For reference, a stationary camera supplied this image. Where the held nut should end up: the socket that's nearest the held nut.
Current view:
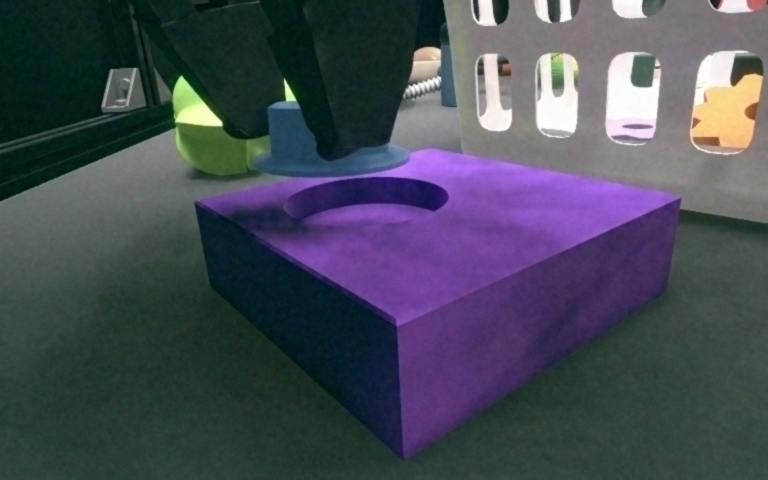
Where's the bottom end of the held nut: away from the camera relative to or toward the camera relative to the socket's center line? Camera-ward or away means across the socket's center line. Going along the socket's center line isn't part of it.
toward
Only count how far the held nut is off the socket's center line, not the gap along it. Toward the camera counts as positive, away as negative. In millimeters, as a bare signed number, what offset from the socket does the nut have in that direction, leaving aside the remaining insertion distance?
6
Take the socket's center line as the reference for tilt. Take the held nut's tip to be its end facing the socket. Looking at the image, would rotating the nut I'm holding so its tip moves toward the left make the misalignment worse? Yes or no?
Yes
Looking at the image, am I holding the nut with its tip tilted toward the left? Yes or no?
Yes
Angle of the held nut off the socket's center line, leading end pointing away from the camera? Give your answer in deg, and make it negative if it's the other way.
-2
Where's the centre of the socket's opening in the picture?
(366, 198)
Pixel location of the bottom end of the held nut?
(332, 161)
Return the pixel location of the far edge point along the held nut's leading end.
(333, 148)
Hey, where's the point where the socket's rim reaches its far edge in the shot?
(362, 177)
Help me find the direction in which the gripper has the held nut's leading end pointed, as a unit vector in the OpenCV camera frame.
[0.03, 0.94, 0.34]
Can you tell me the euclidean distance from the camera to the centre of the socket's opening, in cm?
12.4 cm
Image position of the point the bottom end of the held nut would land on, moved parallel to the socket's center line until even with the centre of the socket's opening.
(336, 207)
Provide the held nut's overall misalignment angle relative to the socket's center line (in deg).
2°
